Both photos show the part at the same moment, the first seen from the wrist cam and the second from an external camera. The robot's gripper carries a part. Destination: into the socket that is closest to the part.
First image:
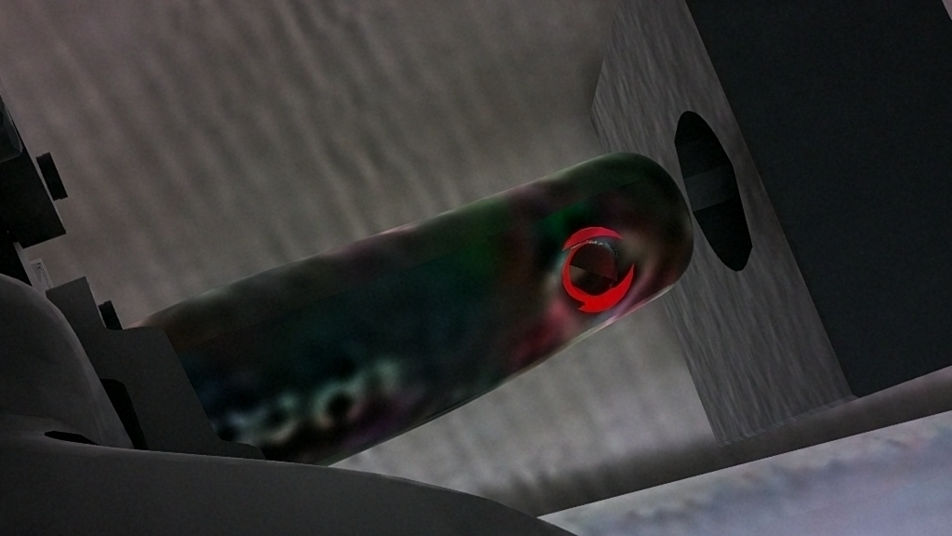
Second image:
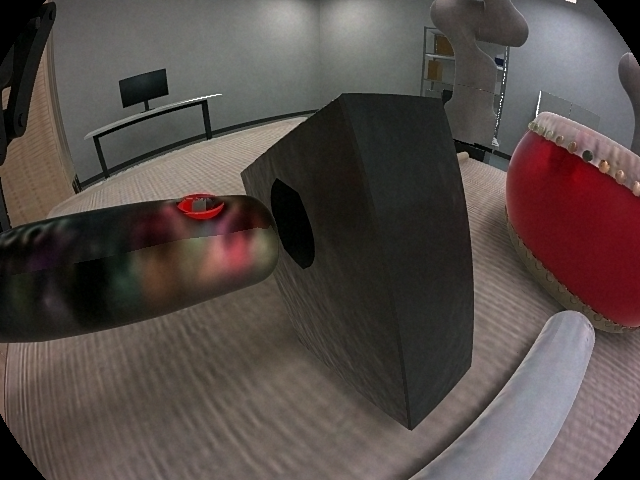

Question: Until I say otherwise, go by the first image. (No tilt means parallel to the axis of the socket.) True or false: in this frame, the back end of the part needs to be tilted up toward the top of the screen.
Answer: True

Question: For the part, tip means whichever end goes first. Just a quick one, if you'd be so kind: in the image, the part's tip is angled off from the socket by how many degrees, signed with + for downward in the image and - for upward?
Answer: -6°

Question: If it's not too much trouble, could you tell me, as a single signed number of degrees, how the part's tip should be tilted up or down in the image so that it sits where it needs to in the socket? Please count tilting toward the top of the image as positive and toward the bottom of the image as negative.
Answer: -6°

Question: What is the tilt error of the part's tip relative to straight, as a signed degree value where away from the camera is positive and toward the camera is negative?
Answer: +9°

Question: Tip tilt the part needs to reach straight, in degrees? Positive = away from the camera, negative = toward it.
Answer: -9°
